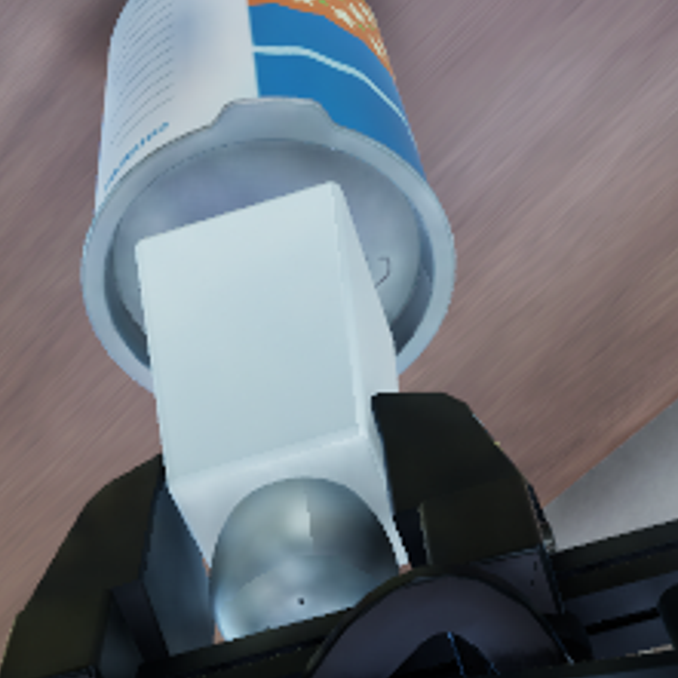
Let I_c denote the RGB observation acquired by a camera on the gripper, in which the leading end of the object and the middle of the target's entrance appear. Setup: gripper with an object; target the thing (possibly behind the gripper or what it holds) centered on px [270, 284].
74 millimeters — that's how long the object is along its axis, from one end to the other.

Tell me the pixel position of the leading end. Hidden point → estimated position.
[268, 292]
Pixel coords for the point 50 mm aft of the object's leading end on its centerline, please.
[294, 502]
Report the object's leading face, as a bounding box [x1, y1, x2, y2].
[132, 175, 394, 397]
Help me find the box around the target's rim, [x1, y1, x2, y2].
[105, 141, 433, 407]
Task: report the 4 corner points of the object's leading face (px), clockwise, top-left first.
[132, 238], [337, 175], [394, 342], [207, 397]
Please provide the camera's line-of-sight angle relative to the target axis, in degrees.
36 degrees
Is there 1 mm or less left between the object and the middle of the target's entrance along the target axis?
no
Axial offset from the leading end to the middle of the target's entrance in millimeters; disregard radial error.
10.3 mm
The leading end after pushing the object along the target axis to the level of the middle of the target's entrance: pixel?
[265, 257]
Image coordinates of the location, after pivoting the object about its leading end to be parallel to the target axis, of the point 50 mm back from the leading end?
[286, 503]
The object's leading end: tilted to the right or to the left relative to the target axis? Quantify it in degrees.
left, 1 degree
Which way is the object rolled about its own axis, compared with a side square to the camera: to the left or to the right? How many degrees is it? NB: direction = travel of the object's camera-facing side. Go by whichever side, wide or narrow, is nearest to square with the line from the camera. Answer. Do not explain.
left, 12 degrees
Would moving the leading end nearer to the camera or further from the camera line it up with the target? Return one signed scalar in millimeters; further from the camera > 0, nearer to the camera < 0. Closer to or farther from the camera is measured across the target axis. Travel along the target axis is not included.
5.9
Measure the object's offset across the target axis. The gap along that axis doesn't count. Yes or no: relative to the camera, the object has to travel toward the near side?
No
